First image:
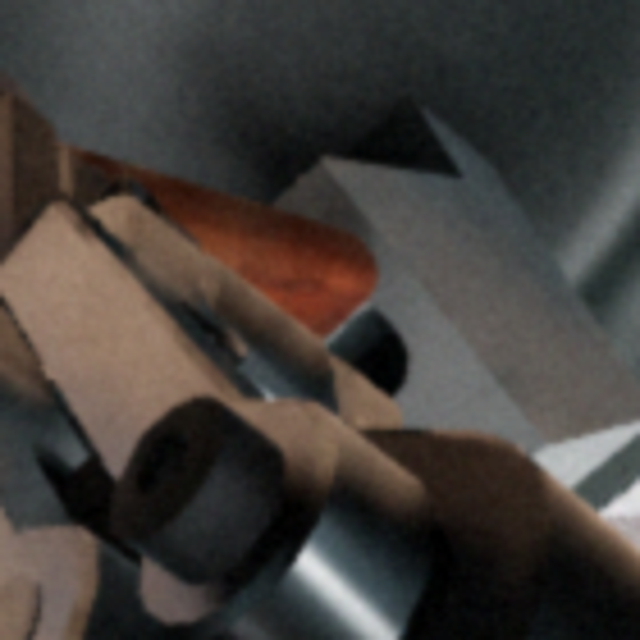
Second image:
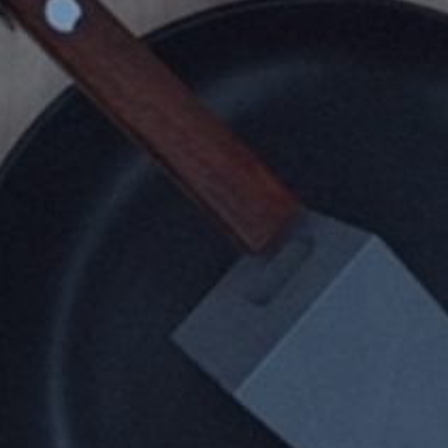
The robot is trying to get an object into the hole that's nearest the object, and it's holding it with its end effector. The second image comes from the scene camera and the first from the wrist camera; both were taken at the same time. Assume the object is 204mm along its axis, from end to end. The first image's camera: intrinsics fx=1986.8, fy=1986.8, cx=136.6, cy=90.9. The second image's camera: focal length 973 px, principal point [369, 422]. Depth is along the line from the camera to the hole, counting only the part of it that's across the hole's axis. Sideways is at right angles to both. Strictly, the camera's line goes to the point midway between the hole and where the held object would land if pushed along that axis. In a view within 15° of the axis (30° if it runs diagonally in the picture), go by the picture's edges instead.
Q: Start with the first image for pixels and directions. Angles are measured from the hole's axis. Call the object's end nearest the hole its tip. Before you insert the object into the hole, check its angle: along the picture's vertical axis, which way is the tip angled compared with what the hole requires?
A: Down
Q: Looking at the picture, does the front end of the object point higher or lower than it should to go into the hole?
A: lower
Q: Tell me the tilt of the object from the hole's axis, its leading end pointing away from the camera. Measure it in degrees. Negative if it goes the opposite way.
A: -5
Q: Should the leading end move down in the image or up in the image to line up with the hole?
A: Down
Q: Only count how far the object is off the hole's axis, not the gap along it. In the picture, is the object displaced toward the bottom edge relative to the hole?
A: No
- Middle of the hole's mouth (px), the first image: [332, 375]
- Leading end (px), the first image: [321, 292]
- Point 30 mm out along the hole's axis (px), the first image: [233, 386]
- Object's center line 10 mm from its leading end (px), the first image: [283, 282]
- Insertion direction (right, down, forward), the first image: [0.45, 0.09, 0.89]
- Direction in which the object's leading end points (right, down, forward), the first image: [0.52, 0.20, 0.83]
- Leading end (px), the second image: [276, 231]
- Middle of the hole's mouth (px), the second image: [280, 269]
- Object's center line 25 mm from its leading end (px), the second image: [195, 150]
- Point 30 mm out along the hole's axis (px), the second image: [185, 173]
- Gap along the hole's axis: 4 mm
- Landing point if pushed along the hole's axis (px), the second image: [286, 241]
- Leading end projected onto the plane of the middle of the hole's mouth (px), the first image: [331, 292]
